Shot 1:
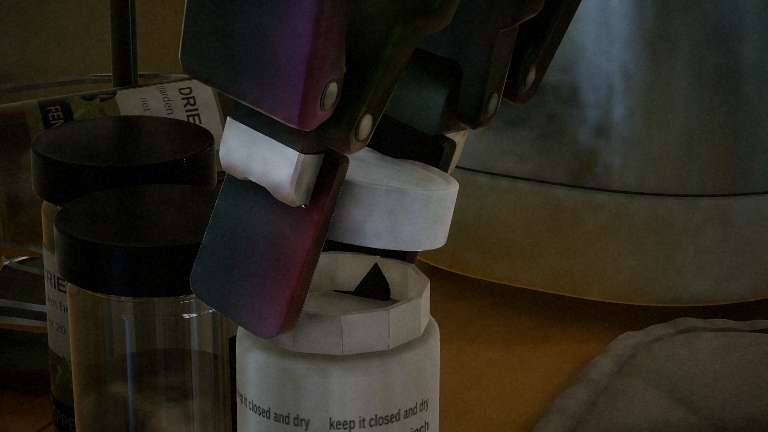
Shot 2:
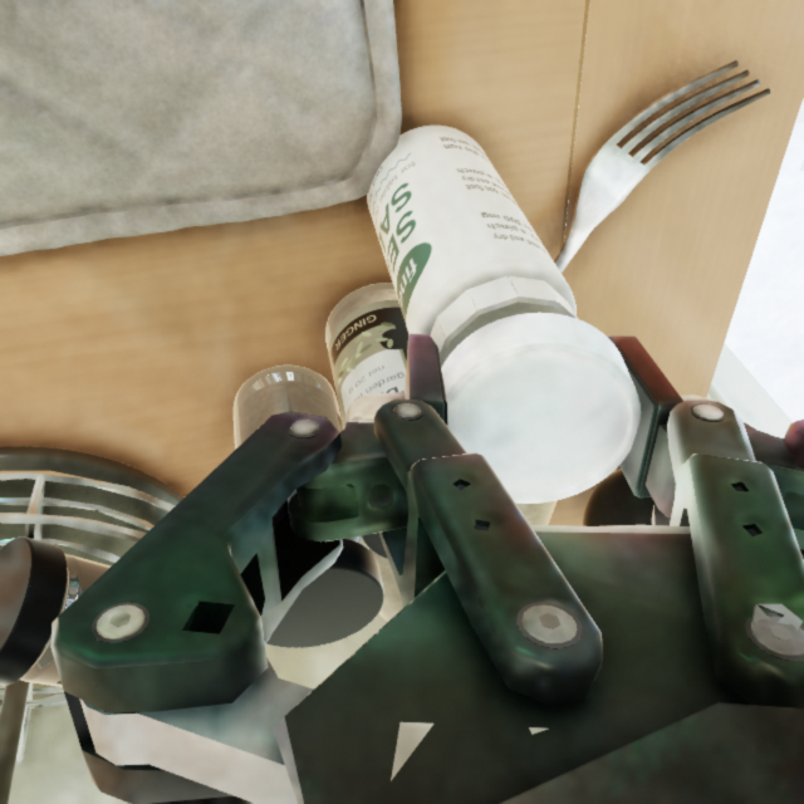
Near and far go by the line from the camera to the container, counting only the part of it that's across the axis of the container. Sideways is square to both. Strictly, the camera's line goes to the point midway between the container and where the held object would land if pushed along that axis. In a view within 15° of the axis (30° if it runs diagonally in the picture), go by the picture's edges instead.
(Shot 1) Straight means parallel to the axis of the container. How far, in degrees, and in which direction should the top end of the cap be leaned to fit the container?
12° to the left

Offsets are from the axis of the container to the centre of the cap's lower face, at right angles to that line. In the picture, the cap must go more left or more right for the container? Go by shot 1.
More left

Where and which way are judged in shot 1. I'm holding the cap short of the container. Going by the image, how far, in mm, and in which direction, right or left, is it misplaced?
1 mm, right

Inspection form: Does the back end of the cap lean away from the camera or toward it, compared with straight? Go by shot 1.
The back end leans 7° away from the camera.

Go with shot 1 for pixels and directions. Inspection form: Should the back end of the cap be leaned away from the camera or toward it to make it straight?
The back end should be leaned 7° toward the camera.

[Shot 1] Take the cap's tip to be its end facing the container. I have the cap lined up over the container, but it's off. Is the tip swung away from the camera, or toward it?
Toward the camera.
